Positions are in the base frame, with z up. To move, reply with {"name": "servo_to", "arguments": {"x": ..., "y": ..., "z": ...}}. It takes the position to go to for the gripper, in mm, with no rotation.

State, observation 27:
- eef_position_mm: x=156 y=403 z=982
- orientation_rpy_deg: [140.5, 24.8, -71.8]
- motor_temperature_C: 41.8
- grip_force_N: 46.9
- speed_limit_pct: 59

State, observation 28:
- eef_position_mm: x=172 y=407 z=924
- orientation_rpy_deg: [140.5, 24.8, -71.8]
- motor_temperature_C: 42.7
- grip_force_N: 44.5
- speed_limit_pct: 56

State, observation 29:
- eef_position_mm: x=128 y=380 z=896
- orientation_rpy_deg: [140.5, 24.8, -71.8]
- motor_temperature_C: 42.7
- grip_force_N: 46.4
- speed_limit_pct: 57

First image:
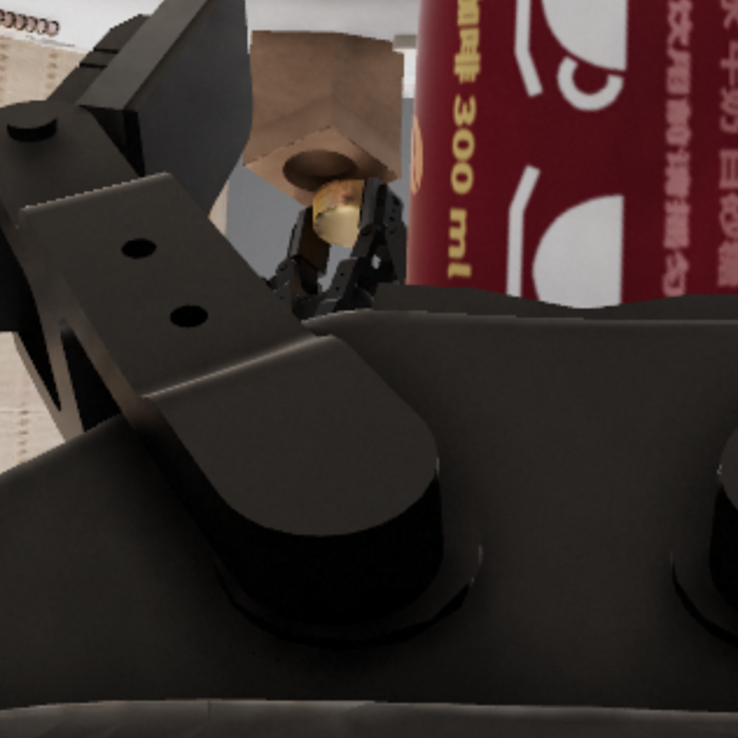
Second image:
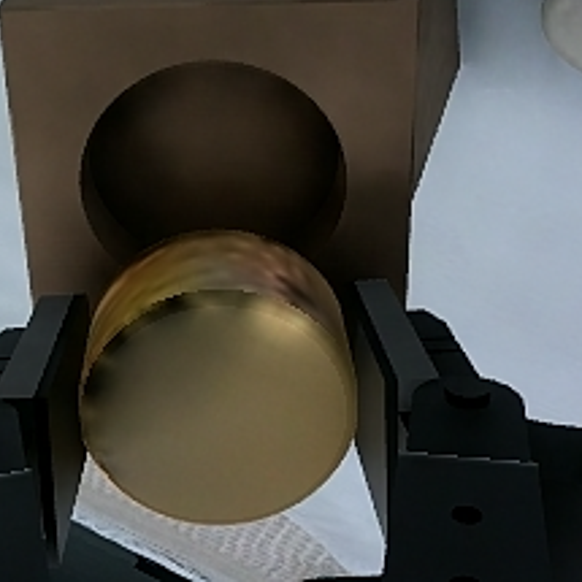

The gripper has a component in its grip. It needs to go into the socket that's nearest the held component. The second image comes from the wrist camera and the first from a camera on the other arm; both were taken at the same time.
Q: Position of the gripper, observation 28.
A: x=172 y=407 z=924
